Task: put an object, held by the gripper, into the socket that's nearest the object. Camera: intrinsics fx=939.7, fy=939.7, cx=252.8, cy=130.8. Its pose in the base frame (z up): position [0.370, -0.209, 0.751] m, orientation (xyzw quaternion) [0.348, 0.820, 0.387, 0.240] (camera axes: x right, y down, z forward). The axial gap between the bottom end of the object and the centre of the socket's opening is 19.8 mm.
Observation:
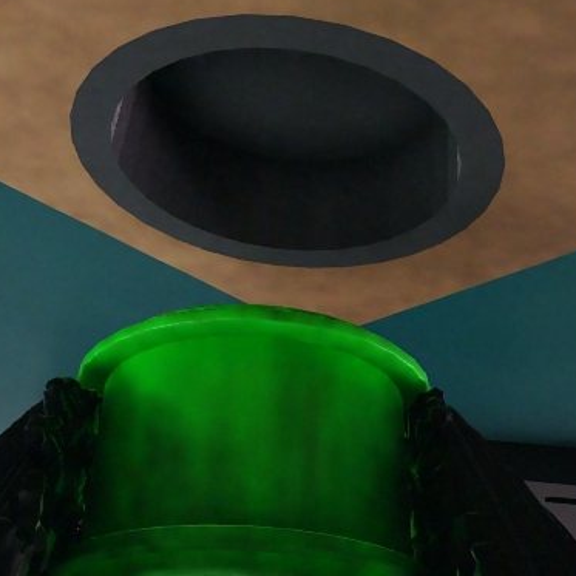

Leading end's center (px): (253, 379)
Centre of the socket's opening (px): (282, 163)
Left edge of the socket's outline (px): (110, 141)
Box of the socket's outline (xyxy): [111, 48, 459, 250]
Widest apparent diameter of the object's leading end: 345 px
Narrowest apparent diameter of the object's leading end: 150 px
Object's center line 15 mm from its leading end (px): (247, 536)
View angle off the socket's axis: 56 deg
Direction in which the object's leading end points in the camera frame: [0.04, -0.77, 0.64]
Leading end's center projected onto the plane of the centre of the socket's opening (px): (275, 210)
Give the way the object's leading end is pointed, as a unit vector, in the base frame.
[0.10, -0.02, -0.99]
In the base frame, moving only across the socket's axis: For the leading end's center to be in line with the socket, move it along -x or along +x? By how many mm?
-x, 8 mm
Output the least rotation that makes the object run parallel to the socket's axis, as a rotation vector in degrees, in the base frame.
[1, 6, 0]
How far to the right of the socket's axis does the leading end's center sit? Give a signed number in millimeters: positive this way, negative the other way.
0
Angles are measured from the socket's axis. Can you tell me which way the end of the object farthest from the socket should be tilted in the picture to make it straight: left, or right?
Left
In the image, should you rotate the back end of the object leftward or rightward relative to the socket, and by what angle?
Leftward, 5°
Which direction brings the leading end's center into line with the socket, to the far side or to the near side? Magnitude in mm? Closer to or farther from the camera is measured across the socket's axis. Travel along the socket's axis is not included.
Near side, 9 mm
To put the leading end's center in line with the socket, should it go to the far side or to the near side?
Near side
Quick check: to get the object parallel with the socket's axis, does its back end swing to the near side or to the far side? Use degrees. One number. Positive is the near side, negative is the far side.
-4
